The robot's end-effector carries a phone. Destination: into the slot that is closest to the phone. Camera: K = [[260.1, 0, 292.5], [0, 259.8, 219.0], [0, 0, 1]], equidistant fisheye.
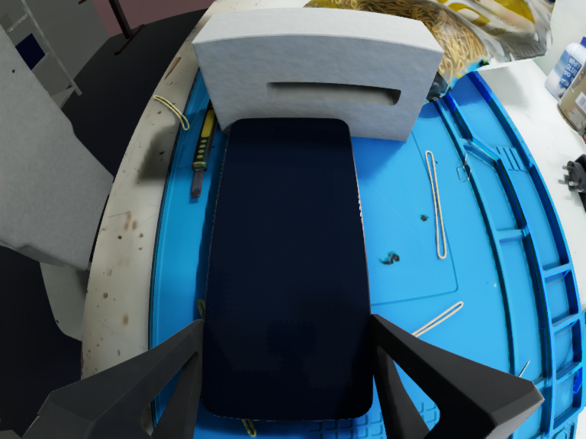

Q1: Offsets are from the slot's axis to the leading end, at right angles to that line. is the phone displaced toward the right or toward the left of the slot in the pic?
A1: toward the left
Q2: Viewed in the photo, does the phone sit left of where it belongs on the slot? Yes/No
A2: Yes
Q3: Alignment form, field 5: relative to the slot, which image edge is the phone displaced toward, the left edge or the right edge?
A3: Left edge
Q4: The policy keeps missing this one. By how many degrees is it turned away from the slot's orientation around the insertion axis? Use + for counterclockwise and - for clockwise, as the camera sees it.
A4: -2°
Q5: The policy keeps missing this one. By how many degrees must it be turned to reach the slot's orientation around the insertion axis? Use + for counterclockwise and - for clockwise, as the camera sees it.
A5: 2°
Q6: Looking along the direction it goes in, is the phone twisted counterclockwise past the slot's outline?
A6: No.
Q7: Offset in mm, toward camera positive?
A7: -23 mm
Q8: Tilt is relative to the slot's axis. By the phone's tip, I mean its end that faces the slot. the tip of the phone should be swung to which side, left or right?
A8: right
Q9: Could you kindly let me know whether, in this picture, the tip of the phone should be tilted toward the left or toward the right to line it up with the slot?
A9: The tip should be tilted toward the right.
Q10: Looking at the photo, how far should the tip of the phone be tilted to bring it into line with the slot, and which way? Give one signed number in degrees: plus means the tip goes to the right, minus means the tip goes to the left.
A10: 3°
